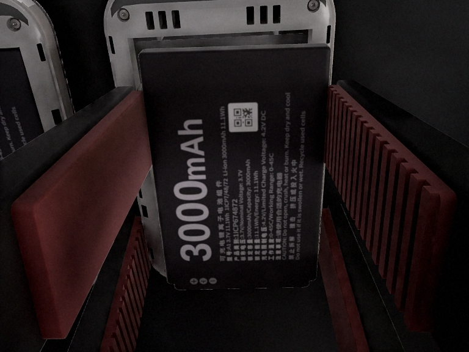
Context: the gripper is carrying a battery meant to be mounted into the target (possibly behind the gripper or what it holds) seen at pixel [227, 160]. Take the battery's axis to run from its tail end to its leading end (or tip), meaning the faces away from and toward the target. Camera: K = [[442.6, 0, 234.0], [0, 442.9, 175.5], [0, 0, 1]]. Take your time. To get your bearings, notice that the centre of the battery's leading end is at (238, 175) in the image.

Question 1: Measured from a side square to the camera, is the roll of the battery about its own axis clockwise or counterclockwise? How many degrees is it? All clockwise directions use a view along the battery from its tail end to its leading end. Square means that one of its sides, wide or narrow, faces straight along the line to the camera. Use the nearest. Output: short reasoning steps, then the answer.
Across its leading end, its midline runs from (157, 177) to (319, 173)
Square to the camera, that would run from (157, 176) to (319, 174)
So it's rolled about 1° counterclockwise
Answer: Counterclockwise, 1 degree
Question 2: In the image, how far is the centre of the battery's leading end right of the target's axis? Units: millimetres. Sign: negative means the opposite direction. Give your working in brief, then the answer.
Leading end at (238, 175), target at (227, 160)
Gap along the axis ≈ 7.5 mm
Pushed straight in, it lands at (237, 163)
Its miss has a component of 10.2 px right
Scale that way ≈ 3.18 px/mm
Offset = 10.2 / 3.18 = 3.2 mm
Answer: 3.2
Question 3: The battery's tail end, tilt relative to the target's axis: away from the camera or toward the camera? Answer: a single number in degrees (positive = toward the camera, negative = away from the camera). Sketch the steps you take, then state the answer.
If it were straight, the battery would be seen about 32° from end-on
It's seen about 27° from end-on
Its tail end leans 32 - 27 = 5° toward the camera, so its leading end points away from the camera
Answer: 5
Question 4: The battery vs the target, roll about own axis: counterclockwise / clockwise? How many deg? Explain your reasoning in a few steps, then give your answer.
Across its leading end, its midline runs from (157, 177) to (319, 173)
Matched to the target, that would run from (157, 178) to (319, 172)
So it's rolled about 1° clockwise
Answer: Clockwise, 1 degree
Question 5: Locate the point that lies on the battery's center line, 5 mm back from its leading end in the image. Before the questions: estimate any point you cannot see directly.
(238, 183)
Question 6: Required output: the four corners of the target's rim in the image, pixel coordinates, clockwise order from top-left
(125, 36), (313, 27), (303, 251), (164, 258)
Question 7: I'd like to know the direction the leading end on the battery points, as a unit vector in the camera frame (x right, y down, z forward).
[0.00, -0.45, 0.89]
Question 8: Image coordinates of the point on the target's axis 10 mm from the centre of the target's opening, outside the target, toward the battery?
(227, 177)
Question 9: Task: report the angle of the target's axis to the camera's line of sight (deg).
30 degrees
